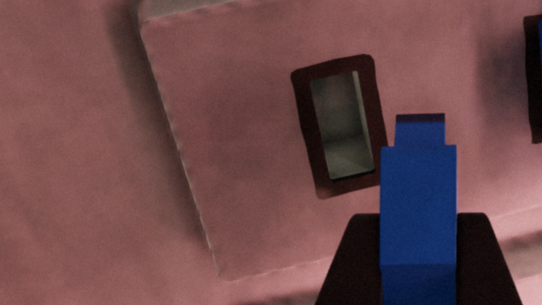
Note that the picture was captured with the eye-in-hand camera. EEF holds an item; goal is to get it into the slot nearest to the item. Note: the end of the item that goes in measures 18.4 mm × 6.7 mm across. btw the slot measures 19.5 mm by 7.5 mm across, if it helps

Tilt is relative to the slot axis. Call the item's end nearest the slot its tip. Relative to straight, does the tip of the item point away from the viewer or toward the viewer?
away
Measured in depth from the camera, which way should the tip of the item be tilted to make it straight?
Toward the camera
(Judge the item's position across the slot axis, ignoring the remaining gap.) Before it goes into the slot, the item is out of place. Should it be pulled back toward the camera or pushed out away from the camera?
Pushed out
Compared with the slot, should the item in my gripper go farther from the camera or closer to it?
It should go farther from the camera.
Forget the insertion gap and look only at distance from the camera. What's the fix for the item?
Move it away from the camera.
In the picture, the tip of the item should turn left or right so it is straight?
left
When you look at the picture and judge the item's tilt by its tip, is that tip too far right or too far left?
The tip is too far right.
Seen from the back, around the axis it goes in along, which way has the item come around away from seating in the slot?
Clockwise
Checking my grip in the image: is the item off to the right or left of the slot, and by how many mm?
Right, 9.0 mm
